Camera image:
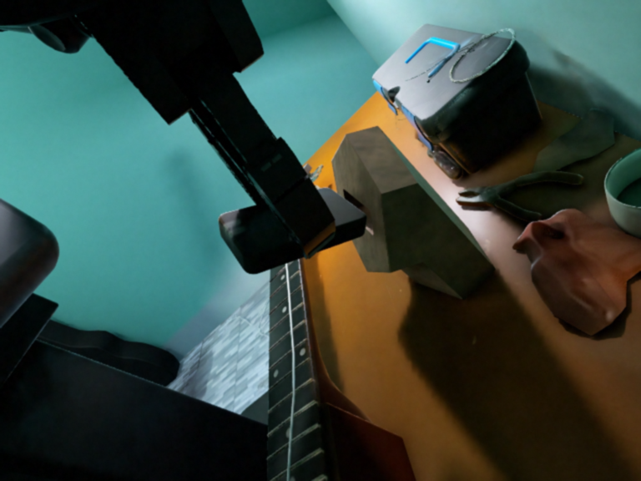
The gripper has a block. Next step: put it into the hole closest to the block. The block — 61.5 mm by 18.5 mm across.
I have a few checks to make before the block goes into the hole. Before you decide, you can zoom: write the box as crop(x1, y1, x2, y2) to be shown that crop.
crop(170, 60, 430, 320)
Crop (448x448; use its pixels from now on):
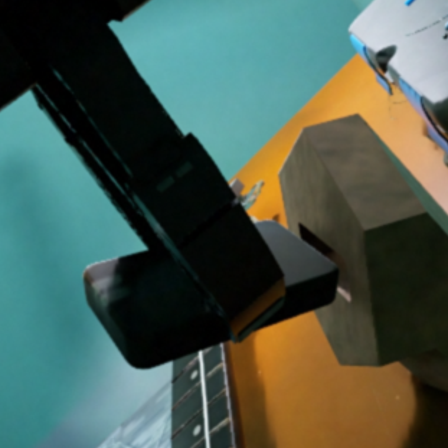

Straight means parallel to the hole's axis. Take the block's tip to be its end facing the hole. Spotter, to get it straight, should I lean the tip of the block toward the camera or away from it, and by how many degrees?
Toward the camera, 18°

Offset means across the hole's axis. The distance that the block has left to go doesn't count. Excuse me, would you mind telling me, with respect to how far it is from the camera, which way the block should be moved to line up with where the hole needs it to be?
Farther from the camera

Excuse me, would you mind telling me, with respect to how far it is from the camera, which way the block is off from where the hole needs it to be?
Too near the camera

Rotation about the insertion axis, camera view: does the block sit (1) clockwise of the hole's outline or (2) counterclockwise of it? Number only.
1

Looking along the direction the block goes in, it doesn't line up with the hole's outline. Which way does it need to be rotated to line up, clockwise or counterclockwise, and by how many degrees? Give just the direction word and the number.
counterclockwise 13
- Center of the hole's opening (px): [322, 259]
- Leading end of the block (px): [305, 256]
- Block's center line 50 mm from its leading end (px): [218, 283]
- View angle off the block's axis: 57°
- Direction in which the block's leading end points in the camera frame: [0.84, -0.29, 0.46]
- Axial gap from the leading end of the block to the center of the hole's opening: 10.5 mm
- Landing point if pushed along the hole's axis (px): [325, 250]
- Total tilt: 18°
